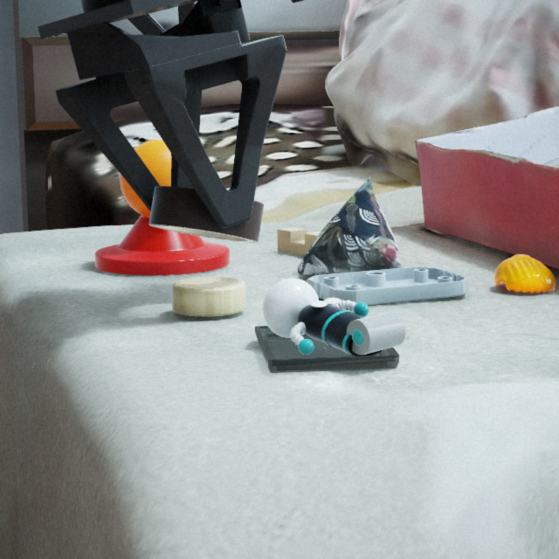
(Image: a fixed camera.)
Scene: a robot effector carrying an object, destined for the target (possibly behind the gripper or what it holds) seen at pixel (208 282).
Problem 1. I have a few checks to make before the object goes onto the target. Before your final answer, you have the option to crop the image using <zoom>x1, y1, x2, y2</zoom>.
<zoom>110, 150, 310, 350</zoom>
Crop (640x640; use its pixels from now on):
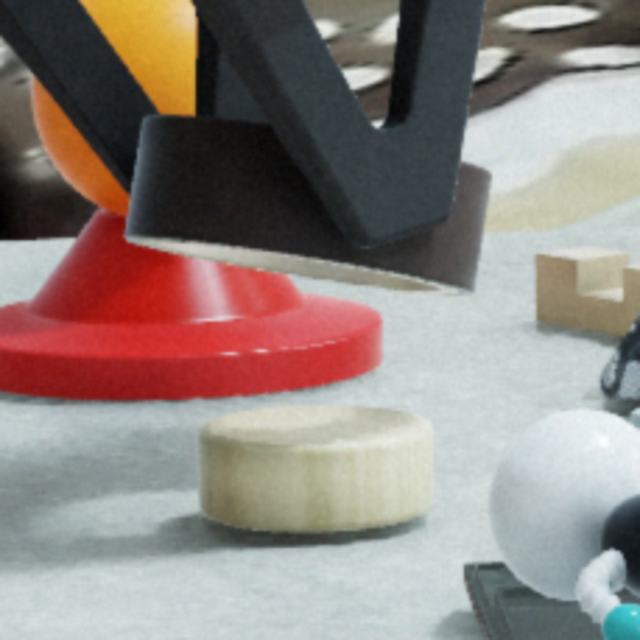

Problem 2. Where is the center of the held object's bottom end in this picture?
[299, 267]

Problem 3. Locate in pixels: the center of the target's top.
[315, 424]

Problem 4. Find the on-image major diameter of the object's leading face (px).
353

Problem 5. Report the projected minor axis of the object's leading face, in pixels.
21

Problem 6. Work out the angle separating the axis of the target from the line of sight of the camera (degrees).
80

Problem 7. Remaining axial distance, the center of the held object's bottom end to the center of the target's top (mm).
20.4 mm

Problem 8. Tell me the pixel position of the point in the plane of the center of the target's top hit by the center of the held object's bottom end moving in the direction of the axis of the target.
[302, 413]

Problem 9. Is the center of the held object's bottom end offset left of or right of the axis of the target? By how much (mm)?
1.6 mm left

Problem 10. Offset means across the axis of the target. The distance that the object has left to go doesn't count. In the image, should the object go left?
No

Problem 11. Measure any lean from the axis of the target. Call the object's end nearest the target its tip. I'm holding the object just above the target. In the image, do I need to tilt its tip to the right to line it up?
Yes

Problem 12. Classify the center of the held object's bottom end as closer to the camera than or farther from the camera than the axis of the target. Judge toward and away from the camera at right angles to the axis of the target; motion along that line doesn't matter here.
Farther

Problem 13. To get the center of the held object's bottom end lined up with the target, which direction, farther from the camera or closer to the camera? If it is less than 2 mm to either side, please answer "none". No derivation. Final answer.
Closer

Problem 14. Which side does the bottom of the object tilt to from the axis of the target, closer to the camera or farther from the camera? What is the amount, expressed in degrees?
12° closer
